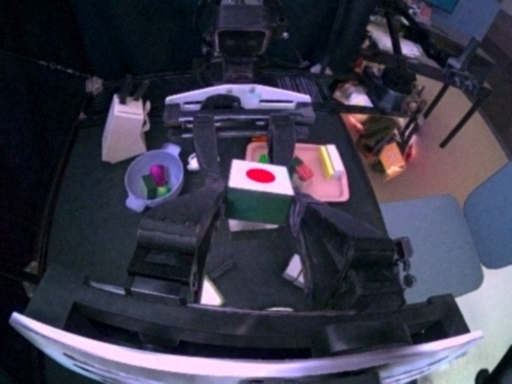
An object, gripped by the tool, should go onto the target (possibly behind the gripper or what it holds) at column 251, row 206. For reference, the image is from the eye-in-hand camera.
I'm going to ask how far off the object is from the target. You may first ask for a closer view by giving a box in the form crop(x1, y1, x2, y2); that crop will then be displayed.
crop(170, 150, 300, 280)
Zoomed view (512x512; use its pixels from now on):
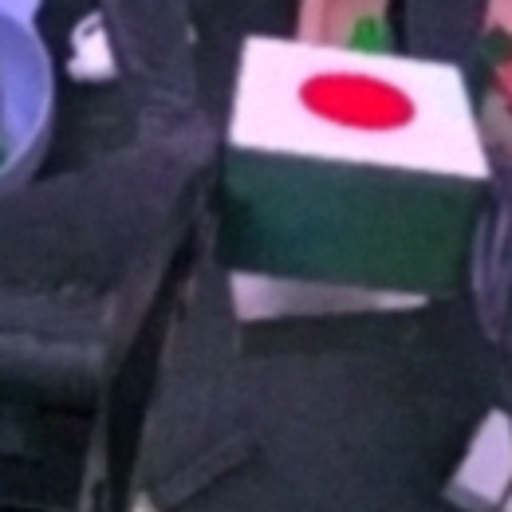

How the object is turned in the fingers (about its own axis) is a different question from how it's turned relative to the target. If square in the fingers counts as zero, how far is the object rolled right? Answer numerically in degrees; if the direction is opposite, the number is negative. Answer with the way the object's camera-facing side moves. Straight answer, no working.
0

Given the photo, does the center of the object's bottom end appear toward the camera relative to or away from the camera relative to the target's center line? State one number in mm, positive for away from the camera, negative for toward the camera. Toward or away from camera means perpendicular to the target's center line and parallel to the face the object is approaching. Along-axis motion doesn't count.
-11.8

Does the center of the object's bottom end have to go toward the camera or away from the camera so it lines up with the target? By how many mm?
Away, 11.8 mm

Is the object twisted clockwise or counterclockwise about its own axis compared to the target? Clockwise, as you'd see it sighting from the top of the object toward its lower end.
Clockwise

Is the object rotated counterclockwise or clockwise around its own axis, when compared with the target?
Clockwise

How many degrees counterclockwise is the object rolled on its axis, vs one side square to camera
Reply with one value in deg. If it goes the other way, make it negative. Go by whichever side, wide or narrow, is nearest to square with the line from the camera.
7

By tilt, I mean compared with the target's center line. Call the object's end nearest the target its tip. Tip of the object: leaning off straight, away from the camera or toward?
Toward

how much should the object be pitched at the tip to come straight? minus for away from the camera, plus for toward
-30°

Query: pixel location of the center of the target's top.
(322, 224)

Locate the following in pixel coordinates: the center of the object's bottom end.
(334, 216)

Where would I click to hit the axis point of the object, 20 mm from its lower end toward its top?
(355, 110)

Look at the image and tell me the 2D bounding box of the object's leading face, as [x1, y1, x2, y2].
[210, 144, 458, 302]

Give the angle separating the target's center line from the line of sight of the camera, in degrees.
26 degrees

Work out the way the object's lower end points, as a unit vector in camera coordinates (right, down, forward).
[-0.16, 0.85, 0.50]

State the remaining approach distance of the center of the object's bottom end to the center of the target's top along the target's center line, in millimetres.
27.4 mm

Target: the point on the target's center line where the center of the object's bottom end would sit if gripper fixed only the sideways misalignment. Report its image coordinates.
(334, 154)

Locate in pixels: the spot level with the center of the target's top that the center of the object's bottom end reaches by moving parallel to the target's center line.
(322, 280)

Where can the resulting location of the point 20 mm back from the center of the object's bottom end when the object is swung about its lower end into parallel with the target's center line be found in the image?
(345, 155)
